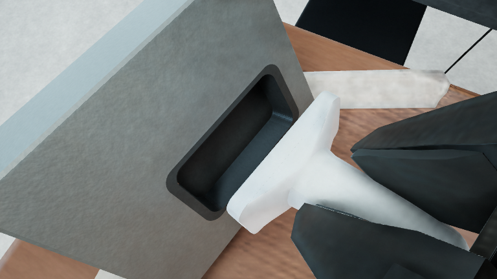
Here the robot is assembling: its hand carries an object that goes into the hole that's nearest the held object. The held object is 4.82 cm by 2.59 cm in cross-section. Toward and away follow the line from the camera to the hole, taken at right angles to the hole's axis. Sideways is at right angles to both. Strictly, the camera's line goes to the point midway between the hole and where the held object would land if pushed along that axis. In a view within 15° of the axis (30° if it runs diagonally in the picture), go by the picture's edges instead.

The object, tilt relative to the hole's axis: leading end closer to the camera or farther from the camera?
Closer
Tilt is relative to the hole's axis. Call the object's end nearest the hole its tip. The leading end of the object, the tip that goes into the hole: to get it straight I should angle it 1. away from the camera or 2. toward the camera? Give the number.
1
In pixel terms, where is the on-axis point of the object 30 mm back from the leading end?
(367, 217)
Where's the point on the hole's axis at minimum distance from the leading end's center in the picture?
(279, 164)
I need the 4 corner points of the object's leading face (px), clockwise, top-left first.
(326, 83), (326, 126), (244, 226), (221, 207)
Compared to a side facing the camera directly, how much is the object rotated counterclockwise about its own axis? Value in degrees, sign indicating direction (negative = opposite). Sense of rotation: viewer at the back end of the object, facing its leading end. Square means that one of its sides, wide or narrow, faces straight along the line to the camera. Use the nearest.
-15
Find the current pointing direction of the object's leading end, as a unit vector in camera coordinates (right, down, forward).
[-0.73, -0.50, 0.47]
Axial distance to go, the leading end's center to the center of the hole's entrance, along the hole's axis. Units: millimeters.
19.1 mm
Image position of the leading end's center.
(283, 159)
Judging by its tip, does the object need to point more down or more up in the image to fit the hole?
down
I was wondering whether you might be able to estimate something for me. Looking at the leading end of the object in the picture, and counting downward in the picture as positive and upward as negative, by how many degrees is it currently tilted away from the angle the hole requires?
-7°
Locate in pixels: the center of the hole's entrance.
(242, 144)
